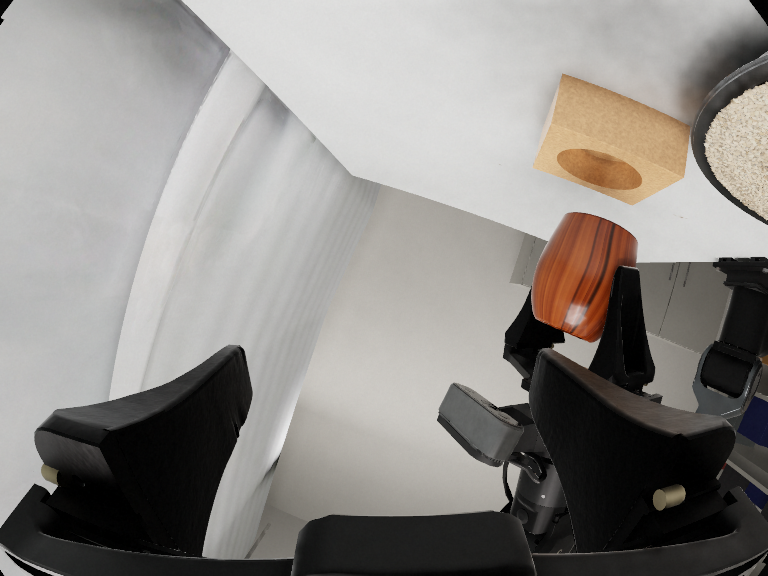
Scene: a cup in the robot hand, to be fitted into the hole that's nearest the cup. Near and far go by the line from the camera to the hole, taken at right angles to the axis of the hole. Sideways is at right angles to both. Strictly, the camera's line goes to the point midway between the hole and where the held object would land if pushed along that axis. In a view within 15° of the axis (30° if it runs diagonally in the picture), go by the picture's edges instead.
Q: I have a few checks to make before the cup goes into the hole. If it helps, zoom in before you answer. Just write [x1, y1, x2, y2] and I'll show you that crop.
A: [450, 110, 760, 420]
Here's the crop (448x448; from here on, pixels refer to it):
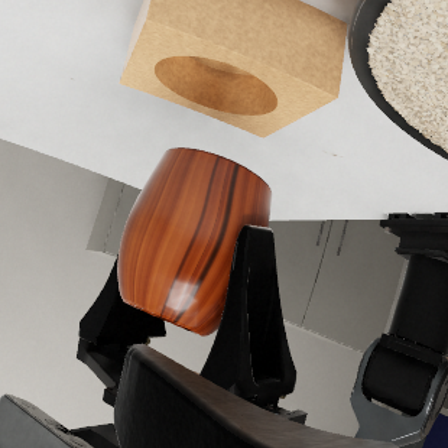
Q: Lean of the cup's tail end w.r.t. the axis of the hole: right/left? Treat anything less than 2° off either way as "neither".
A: Left
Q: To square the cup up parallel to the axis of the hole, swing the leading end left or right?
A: Left
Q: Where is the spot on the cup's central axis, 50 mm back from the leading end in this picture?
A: [186, 261]
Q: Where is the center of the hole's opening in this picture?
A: [215, 87]
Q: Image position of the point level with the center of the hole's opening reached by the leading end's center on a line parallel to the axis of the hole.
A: [238, 88]
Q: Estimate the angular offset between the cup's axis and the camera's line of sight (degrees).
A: 73°
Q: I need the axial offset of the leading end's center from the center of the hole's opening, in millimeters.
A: 51 mm
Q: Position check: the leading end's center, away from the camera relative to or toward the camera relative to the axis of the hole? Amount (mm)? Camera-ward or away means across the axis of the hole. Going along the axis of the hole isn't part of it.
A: Hard to tell from this view: somewhere between 14 mm toward and 3 mm toward. A closer look or another angle would help.
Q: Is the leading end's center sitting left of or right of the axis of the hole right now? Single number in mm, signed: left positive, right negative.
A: -13
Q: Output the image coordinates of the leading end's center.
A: [217, 174]
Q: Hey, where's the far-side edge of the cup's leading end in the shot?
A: [212, 189]
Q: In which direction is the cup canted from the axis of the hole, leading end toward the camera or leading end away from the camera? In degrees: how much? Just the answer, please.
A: Away, 4°
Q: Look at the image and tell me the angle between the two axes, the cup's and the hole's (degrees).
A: 5°
